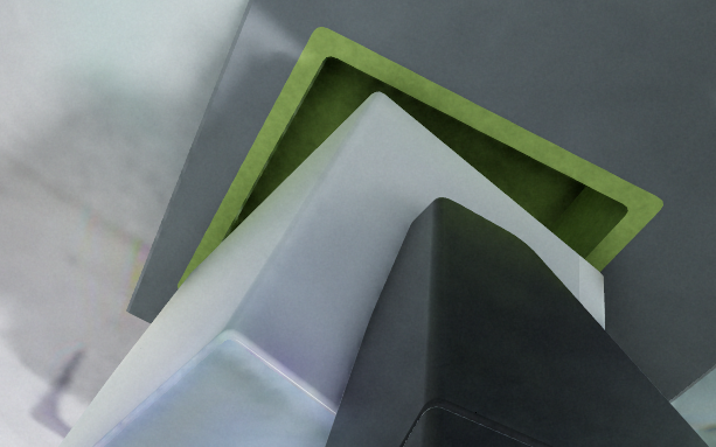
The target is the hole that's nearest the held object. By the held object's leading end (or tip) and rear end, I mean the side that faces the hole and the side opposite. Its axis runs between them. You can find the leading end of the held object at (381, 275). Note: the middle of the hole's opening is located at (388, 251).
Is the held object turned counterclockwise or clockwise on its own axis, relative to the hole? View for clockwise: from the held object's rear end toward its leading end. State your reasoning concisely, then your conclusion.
Across its leading end, its midline runs from (271, 183) to (485, 363)
Matched to the hole, that would run from (256, 204) to (504, 346)
So it's rolled about 12° clockwise
Final answer: clockwise
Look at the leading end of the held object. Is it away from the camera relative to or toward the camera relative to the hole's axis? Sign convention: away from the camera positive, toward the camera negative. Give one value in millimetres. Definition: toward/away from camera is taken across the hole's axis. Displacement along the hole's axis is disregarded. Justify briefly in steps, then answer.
Leading end at (381, 275), hole at (388, 251)
Gap along the axis ≈ 4.6 mm
Pushed straight in, it lands at (389, 251)
Its miss has a component of 0.1 px away from the camera
Scale that way ≈ 6.08 px/mm
Offset = 0.1 / 6.08 = 0.0 mm
Final answer: 0.0
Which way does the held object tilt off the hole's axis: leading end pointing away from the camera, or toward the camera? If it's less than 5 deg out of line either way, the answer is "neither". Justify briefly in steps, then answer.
If it were straight, the held object would be seen about 43° from end-on
It's seen about 36° from end-on
Its rear end leans 43 - 36 = 7° toward the camera, so its leading end points away from the camera
Final answer: away
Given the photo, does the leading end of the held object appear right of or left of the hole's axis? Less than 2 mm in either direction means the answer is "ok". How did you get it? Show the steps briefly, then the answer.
Leading end at (381, 275), hole at (388, 251)
Gap along the axis ≈ 4.6 mm
Pushed straight in, it lands at (389, 251)
Its miss has a component of 0.8 px right
Scale that way ≈ 8.04 px/mm
Offset = 0.8 / 8.04 = 0.1 mm
Final answer: ok
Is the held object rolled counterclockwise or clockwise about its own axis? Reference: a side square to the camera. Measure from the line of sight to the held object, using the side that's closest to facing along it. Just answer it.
clockwise
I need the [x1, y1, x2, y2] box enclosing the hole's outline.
[199, 37, 630, 410]
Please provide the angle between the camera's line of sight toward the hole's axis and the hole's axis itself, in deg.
41
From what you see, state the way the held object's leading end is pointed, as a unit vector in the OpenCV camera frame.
[0.25, -0.49, 0.84]
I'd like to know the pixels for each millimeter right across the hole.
8.0
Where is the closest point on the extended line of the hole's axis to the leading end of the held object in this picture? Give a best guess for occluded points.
(380, 275)
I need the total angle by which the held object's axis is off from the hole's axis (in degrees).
7
